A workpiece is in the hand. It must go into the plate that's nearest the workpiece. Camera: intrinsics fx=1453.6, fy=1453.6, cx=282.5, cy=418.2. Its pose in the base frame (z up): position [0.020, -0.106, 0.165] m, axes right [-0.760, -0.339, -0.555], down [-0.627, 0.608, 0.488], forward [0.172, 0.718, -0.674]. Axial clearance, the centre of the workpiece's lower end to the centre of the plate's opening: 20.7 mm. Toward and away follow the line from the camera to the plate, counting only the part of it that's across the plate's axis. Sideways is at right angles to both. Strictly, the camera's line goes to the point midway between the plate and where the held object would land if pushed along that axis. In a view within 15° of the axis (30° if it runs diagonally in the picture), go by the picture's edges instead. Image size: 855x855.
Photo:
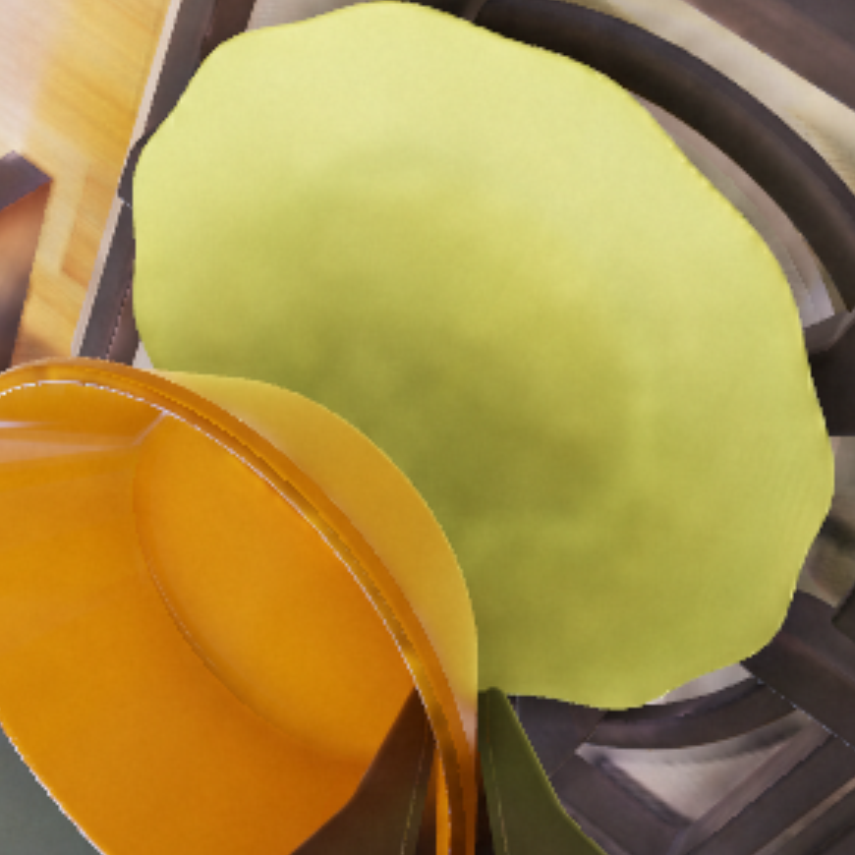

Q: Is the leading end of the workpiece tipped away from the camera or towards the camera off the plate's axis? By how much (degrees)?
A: Away, 0.3 degrees
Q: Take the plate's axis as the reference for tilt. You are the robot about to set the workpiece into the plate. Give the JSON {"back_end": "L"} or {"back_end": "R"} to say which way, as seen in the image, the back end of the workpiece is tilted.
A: {"back_end": "L"}
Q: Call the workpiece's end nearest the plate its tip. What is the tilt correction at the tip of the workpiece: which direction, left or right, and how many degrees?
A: Left, 3.8°
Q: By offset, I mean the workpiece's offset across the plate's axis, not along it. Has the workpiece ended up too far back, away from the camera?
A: Yes
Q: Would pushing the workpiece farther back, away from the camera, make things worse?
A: Yes
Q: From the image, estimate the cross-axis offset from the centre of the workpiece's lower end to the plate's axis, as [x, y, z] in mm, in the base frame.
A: [1.8, -16.1, 0.0]
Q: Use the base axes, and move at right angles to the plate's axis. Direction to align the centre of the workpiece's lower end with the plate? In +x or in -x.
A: +x
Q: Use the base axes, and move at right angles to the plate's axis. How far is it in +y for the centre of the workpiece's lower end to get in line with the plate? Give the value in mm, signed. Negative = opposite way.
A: -16.1
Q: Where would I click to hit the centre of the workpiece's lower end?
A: [301, 569]
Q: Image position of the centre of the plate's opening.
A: [422, 404]
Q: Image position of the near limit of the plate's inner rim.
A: [613, 209]
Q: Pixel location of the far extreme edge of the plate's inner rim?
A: [284, 545]
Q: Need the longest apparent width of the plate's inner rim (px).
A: 624 px
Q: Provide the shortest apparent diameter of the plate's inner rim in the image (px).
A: 466 px
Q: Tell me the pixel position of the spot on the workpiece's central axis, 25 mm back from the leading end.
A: [172, 680]
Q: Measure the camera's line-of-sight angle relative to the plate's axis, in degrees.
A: 43.2 degrees
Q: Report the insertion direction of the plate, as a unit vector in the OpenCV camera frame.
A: [0.55, -0.49, 0.67]
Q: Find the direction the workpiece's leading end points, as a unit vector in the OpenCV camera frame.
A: [0.60, -0.44, 0.67]
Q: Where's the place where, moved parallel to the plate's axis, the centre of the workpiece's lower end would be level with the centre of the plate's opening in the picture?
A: [384, 484]
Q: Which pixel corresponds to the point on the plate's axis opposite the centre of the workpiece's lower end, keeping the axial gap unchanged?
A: [337, 487]
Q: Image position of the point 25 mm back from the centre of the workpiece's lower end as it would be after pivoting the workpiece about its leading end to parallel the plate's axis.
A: [182, 691]
